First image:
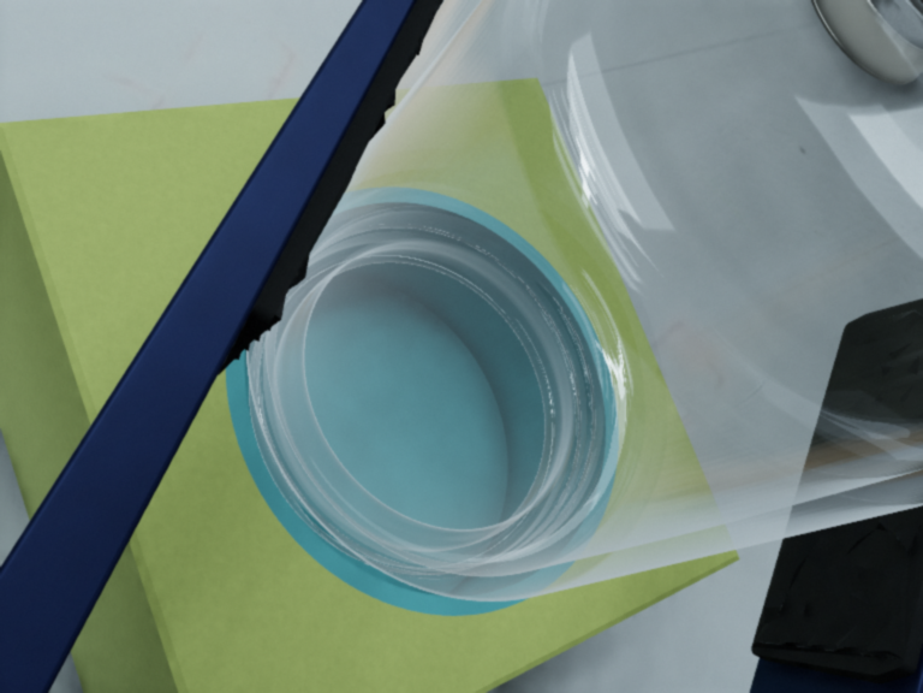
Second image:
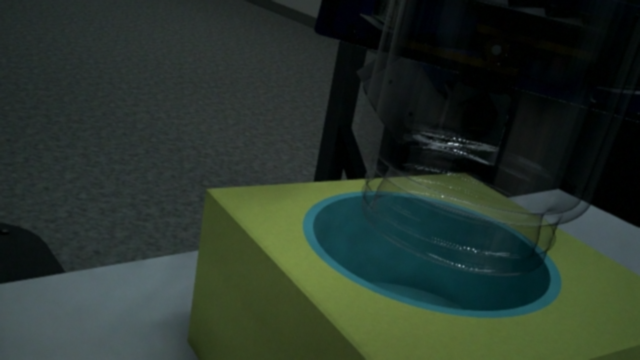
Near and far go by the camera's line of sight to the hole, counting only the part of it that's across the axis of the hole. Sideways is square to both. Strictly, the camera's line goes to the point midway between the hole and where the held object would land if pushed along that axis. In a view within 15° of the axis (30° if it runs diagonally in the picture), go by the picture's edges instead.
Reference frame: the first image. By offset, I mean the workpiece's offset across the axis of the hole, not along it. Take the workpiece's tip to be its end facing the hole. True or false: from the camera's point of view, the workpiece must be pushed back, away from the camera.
True
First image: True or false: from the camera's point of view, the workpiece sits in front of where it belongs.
True
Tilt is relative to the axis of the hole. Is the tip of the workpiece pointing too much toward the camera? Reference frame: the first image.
No
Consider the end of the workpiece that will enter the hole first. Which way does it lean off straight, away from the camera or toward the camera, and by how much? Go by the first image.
Away from the camera, 3°
